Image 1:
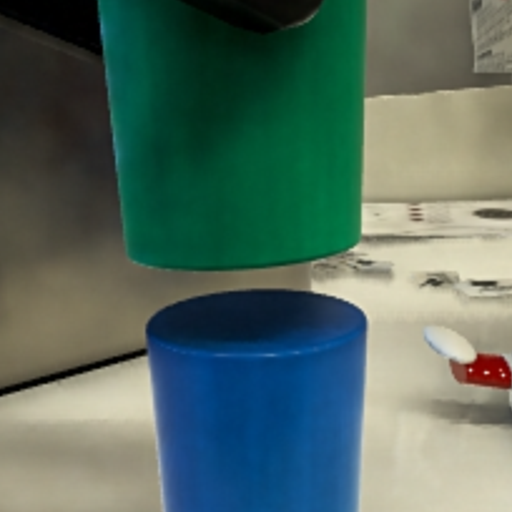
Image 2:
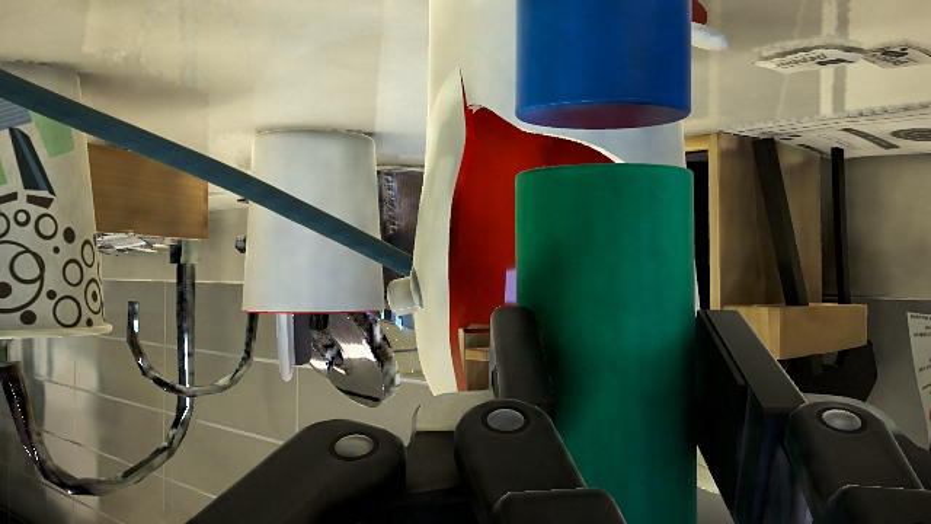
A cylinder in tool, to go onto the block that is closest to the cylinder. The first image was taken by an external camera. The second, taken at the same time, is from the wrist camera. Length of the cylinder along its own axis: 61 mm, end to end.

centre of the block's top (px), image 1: (253, 315)
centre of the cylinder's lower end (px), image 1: (240, 247)
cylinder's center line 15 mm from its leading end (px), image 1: (235, 123)
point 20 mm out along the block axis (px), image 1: (249, 161)
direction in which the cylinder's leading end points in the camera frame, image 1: [0.09, 0.94, 0.34]
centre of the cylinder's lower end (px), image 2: (603, 172)
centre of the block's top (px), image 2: (602, 117)
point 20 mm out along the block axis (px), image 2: (601, 235)
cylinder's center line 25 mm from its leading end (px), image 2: (604, 321)
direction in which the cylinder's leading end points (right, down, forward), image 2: [-0.01, -1.00, 0.02]
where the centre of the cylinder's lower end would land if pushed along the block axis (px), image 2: (603, 116)
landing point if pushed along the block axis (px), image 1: (243, 317)
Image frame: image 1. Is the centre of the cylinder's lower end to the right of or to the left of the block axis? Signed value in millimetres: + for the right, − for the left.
-1.4
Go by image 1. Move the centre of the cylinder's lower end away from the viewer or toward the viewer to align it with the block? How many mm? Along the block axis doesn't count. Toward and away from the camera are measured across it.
1.0 mm away
